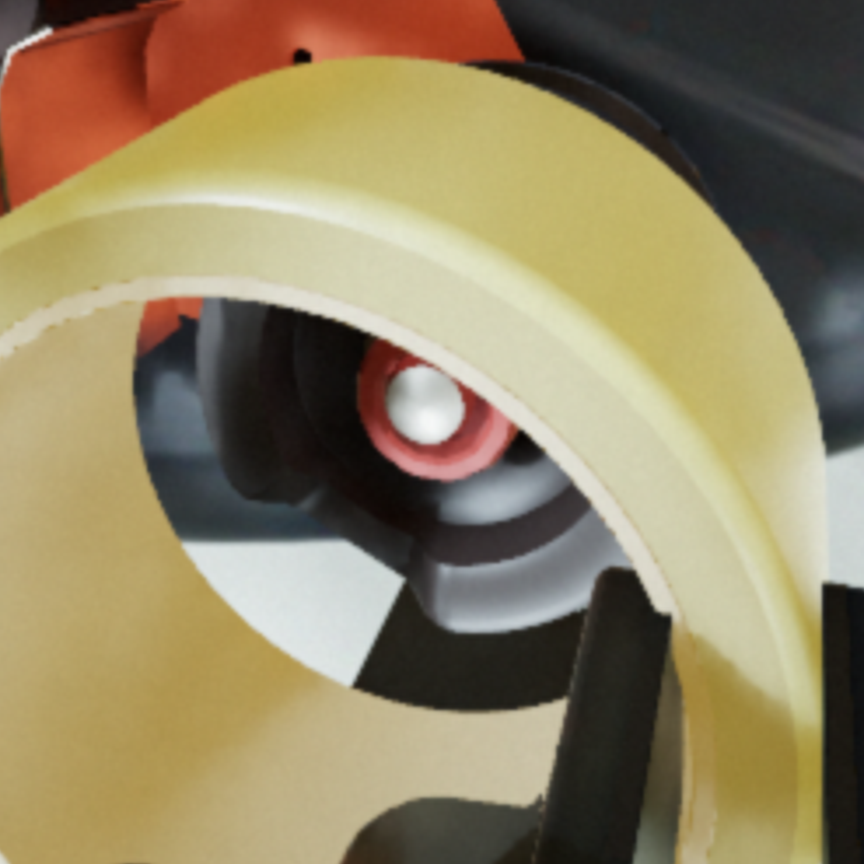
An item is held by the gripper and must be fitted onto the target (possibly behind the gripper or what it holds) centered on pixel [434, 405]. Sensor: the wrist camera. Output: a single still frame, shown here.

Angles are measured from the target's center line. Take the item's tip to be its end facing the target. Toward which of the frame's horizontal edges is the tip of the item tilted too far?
Toward the top edge

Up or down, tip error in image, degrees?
Up 5°

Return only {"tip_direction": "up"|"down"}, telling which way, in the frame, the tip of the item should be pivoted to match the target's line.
{"tip_direction": "down"}

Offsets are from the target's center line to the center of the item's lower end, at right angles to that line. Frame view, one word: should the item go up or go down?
down

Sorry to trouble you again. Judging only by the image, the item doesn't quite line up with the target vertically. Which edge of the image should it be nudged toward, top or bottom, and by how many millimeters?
Bottom, 3.3 mm

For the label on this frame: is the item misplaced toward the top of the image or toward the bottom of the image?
Top

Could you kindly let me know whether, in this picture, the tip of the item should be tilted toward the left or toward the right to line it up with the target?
The tip should be tilted toward the left.

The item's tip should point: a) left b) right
a

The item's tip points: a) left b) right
b

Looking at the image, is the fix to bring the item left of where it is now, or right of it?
The fix is to bring it left.
